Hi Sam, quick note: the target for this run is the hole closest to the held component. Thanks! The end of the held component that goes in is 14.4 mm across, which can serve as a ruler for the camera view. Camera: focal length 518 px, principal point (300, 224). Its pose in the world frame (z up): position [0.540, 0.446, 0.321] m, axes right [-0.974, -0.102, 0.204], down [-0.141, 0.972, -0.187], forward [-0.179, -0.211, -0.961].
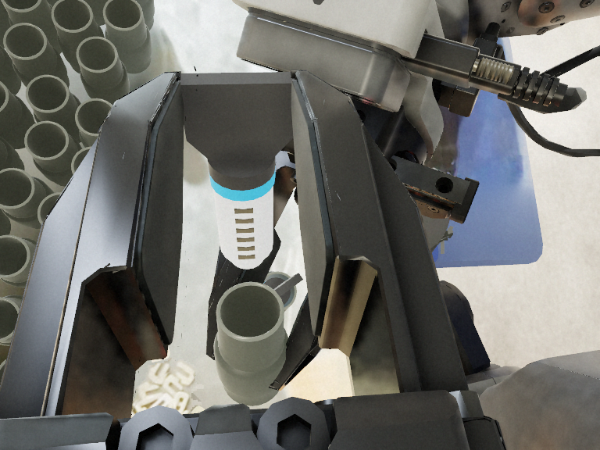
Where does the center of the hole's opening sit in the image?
(250, 309)

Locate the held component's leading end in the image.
(247, 254)

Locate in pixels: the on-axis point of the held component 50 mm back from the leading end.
(238, 111)

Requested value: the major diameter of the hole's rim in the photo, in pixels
60 px

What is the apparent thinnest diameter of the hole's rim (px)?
52 px

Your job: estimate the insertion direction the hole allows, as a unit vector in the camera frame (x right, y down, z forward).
[-0.05, 0.64, 0.77]

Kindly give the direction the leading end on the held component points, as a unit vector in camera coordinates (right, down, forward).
[-0.04, 0.65, 0.76]

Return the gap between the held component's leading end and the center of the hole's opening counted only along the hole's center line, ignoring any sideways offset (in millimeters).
20.4 mm

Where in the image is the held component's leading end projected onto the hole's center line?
(248, 271)

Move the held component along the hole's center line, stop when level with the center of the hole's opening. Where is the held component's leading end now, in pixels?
(249, 293)

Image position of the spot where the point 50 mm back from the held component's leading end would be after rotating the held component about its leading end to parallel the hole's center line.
(239, 112)

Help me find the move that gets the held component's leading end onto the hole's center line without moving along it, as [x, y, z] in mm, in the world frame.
[-0.6, 4.9, 2.8]

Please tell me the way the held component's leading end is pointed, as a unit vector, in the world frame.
[-0.19, 0.48, -0.86]

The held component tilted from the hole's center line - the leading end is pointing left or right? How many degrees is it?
0°

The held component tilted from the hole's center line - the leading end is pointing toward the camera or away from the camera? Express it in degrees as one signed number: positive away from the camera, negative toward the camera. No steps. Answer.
-1

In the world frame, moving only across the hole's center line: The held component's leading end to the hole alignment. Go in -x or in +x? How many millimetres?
-x, 0.6 mm

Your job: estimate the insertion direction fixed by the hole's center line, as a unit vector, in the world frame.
[-0.18, 0.47, -0.86]

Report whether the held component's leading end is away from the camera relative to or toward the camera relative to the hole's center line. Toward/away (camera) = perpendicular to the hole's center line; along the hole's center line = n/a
Away

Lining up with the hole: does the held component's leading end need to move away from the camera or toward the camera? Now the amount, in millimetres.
Toward, 5.7 mm

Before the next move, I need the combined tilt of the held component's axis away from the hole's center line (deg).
1°
